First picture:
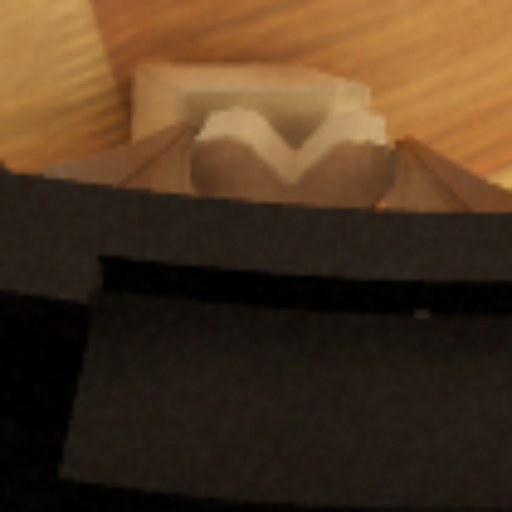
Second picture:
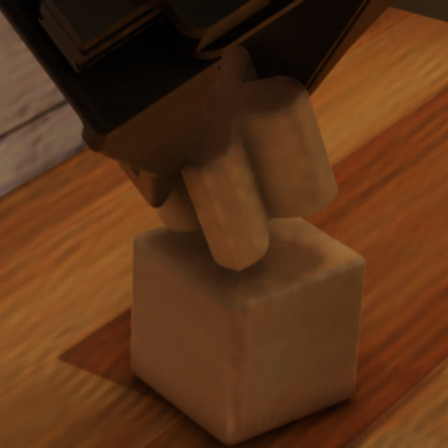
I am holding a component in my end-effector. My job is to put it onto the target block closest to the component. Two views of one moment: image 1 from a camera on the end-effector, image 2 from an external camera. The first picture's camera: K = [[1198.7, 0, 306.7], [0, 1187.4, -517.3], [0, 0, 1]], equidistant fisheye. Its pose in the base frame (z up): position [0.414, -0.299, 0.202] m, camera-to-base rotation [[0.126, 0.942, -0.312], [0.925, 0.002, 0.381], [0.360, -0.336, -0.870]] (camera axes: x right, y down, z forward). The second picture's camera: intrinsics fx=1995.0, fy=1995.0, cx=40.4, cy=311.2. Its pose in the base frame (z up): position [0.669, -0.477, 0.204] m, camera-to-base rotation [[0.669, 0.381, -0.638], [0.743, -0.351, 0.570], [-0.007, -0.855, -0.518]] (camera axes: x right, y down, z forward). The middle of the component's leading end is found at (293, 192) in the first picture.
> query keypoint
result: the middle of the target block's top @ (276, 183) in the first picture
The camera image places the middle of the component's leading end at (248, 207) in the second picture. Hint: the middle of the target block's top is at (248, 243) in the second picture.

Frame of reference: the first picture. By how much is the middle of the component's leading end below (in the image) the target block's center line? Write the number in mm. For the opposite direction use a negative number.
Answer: -0.3
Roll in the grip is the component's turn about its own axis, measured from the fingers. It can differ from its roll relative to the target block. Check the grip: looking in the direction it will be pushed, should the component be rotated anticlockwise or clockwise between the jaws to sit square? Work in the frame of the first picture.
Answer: It should be rotated clockwise between the jaws.
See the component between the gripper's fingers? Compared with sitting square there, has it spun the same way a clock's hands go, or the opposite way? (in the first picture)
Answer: It has spun the opposite way to a clock's hands, by 3°.
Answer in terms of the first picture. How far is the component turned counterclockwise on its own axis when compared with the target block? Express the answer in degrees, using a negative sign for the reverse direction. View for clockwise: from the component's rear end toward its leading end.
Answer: 0
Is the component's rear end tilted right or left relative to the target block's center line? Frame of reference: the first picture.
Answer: left
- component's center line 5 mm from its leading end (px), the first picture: (292, 199)
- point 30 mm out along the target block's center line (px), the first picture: (357, 229)
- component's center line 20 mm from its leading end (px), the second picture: (219, 122)
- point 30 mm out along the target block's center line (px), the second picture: (256, 89)
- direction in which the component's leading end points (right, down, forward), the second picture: [0.32, 0.69, 0.65]
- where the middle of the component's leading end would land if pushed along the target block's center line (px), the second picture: (247, 243)
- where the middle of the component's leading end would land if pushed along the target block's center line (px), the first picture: (276, 182)
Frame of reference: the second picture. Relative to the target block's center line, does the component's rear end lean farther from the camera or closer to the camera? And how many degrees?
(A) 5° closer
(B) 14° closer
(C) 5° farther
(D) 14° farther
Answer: B
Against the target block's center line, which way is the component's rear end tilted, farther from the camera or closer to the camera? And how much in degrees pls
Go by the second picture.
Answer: closer, 14°
